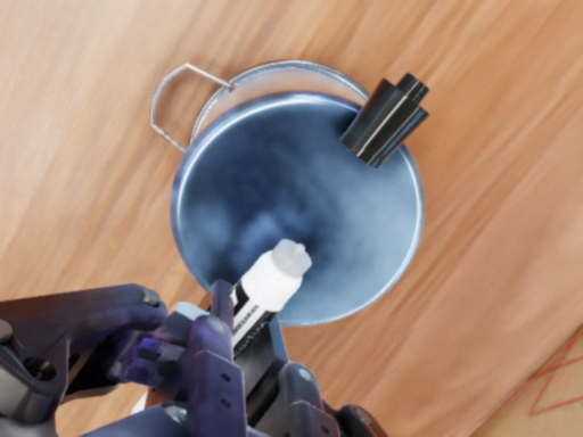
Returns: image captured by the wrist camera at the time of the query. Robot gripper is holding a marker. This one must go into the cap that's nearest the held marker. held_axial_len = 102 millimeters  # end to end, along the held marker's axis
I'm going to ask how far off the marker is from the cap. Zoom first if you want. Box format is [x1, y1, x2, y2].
[190, 120, 460, 390]
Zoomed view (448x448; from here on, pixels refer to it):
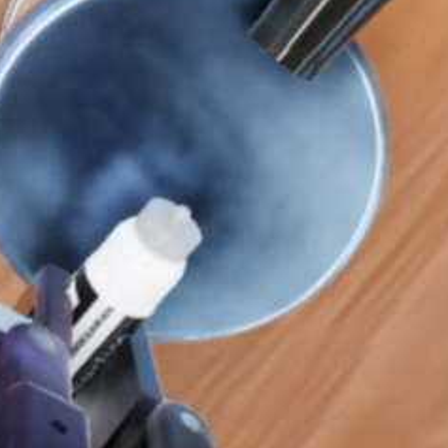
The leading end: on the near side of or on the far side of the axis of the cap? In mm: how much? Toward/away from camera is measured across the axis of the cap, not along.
Hard to tell from this view: probably between 8.0 mm to the near side and 4.0 mm to the far side. A closer look or another angle would help.
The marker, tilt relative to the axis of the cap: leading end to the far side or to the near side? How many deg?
Near side, 4.9°
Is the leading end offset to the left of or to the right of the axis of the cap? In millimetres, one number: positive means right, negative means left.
4.5
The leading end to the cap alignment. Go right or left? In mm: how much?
Left, 4.5 mm
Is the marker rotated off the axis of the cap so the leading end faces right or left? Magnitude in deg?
Right, 1.0°
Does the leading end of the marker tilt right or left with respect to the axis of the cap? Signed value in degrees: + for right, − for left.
1.0
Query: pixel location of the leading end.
(186, 207)
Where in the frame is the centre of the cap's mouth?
(280, 57)
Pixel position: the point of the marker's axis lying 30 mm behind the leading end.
(101, 306)
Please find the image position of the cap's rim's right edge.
(309, 81)
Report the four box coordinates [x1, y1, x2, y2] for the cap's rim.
[250, 34, 309, 81]
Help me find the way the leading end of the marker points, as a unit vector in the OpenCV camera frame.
[0.59, -0.71, -0.38]
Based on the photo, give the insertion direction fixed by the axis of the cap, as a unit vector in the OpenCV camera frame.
[0.60, -0.75, -0.30]
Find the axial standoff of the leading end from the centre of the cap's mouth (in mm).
33.6 mm
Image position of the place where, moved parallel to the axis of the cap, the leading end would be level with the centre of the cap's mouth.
(296, 75)
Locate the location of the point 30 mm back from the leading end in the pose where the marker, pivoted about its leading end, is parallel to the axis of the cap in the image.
(99, 313)
